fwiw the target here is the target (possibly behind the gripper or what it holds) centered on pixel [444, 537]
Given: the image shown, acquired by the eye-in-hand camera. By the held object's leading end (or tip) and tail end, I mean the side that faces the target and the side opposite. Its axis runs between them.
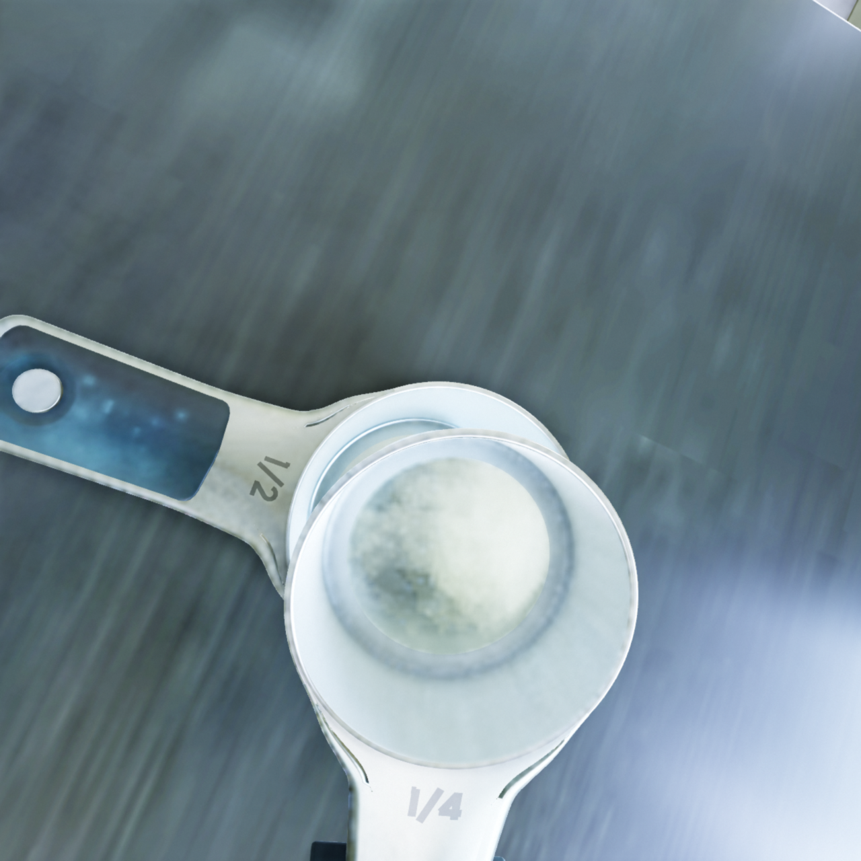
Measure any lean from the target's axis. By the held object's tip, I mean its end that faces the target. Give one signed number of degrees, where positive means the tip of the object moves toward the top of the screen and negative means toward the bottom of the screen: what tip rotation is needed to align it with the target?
-11.2

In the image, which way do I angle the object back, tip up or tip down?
Tip down

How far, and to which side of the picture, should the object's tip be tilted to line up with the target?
7.6° to the left

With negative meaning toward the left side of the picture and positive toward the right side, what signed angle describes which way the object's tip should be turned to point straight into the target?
-7.6°

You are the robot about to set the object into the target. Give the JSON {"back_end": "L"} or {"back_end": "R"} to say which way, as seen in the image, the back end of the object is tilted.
{"back_end": "L"}

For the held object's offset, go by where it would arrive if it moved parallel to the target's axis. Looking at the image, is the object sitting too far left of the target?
Yes

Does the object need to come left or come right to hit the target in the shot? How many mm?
Right, 1.9 mm

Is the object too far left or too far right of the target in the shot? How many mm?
Left, 1.9 mm

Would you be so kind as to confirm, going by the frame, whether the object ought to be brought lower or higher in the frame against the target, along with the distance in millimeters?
Higher, 2.7 mm
